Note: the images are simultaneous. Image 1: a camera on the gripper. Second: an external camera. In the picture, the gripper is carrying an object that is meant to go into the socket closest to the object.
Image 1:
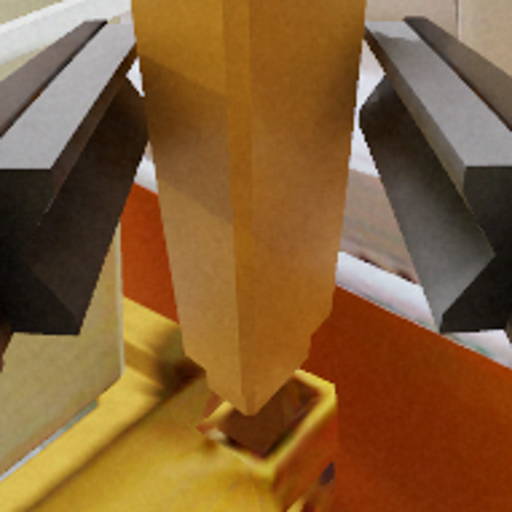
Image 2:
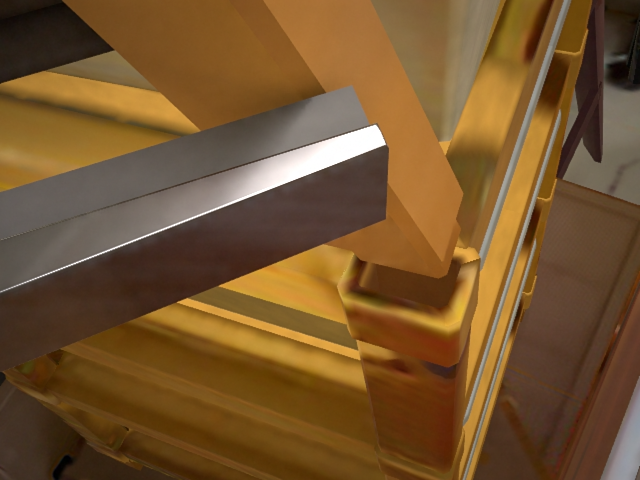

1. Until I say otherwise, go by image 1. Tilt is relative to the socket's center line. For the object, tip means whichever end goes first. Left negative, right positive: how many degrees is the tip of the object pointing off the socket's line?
-5°
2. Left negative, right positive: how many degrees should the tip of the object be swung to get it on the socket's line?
5°
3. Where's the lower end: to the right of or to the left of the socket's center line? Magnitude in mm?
right, 0.1 mm
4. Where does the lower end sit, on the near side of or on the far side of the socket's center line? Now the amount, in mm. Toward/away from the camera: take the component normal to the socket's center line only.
far side, 0.4 mm
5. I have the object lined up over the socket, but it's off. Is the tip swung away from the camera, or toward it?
Away from the camera.
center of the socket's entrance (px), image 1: [266, 409]
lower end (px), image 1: [259, 368]
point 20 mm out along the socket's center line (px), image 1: [257, 359]
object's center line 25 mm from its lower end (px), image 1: [258, 316]
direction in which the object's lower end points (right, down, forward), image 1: [0.02, 0.74, 0.67]
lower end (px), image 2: [407, 241]
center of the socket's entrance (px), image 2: [408, 272]
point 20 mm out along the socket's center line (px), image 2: [405, 233]
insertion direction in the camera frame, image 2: [0.14, 0.54, 0.83]
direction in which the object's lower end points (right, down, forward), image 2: [0.35, 0.34, 0.87]
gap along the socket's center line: 16.3 mm
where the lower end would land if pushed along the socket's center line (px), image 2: [410, 271]
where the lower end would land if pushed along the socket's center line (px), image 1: [266, 408]
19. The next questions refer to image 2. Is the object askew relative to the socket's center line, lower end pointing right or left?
right
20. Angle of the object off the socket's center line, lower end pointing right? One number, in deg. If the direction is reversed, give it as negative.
13
